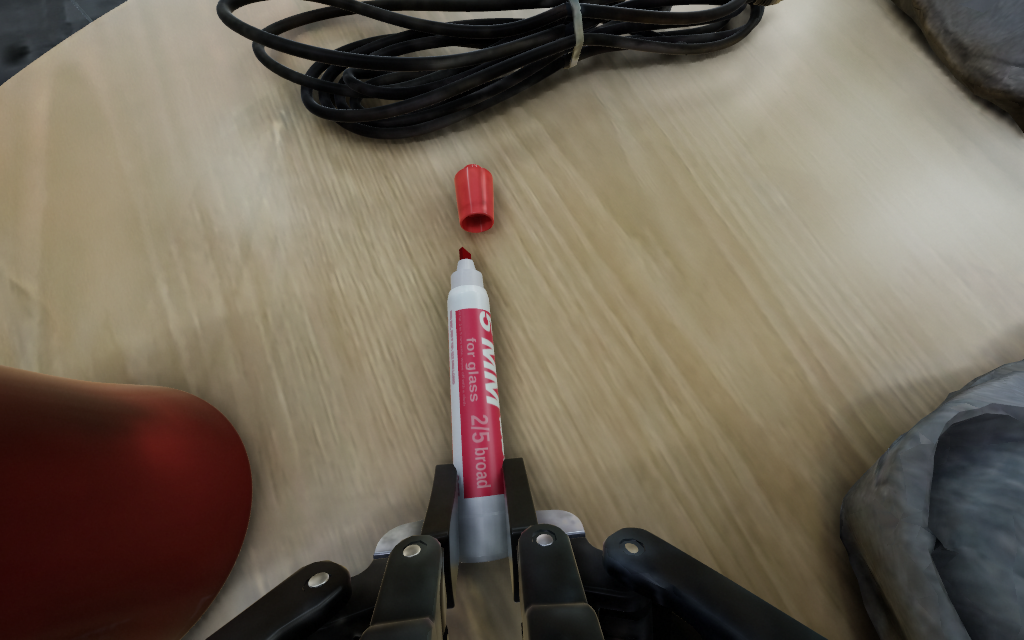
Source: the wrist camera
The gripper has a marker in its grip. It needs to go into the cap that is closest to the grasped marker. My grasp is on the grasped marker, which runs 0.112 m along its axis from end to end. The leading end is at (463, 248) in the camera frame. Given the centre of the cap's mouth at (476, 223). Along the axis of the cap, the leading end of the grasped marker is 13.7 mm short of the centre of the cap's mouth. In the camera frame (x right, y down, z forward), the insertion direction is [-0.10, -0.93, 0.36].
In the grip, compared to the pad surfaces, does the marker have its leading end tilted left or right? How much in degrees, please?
1° left
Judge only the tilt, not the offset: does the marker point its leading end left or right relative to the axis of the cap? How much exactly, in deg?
0°
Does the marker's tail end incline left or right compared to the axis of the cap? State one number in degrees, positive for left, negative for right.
0
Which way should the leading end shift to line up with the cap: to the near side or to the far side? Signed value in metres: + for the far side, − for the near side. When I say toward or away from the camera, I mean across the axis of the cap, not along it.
0.0021
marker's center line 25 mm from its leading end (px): (466, 303)
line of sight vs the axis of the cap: 55°
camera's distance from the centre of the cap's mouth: 17.7 cm
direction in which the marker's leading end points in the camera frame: [-0.10, -0.92, 0.37]
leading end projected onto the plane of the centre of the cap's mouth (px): (461, 221)
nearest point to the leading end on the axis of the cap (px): (479, 250)
